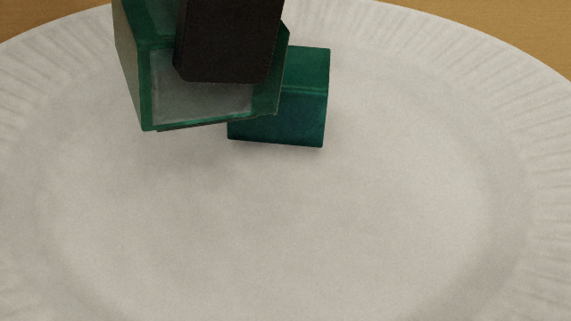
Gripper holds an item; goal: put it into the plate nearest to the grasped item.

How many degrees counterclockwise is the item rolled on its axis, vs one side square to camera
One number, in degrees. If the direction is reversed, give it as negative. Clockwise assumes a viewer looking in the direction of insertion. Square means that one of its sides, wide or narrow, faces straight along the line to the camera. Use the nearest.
16
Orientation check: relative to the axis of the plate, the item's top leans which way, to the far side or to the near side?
near side
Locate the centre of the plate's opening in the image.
(270, 146)
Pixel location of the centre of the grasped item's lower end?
(193, 81)
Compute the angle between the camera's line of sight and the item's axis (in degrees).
54
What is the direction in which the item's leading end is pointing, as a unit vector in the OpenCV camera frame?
[-0.14, 0.72, 0.68]
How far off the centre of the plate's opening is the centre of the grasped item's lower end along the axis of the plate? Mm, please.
24 mm
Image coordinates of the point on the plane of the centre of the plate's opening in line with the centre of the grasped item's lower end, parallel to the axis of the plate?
(198, 147)
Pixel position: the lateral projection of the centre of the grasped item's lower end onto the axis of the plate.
(272, 81)
